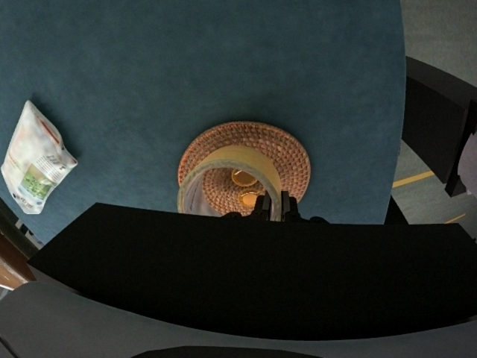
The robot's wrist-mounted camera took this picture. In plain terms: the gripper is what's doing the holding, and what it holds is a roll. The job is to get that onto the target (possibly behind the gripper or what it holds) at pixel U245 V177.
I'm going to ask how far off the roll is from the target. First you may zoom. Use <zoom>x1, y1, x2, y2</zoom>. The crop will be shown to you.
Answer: <zoom>180, 130, 320, 270</zoom>
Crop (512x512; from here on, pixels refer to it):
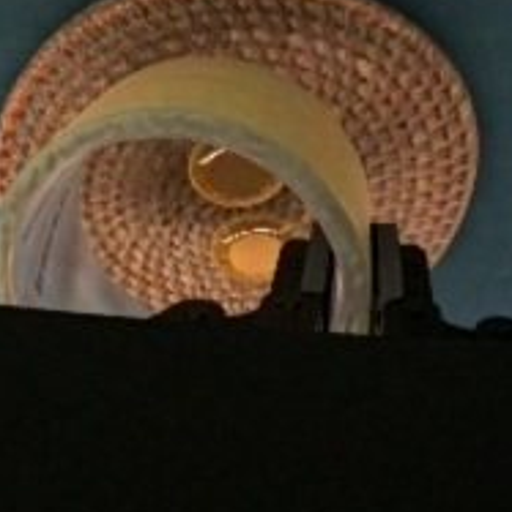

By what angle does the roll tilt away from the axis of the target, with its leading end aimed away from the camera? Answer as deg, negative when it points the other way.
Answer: 18

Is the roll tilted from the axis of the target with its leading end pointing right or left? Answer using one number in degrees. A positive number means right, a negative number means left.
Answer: 9

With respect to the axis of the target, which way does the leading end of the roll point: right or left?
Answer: right

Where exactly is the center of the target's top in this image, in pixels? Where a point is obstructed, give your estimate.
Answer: (238, 175)

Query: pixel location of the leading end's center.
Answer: (210, 211)

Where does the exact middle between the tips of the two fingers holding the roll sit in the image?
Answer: (352, 269)

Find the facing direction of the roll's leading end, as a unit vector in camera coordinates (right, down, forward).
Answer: [0.16, -0.35, 0.92]

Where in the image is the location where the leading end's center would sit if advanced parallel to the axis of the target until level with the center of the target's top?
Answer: (210, 167)

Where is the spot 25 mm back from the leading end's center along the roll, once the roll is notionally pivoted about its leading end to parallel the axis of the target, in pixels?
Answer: (210, 273)

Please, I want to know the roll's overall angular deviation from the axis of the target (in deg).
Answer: 20
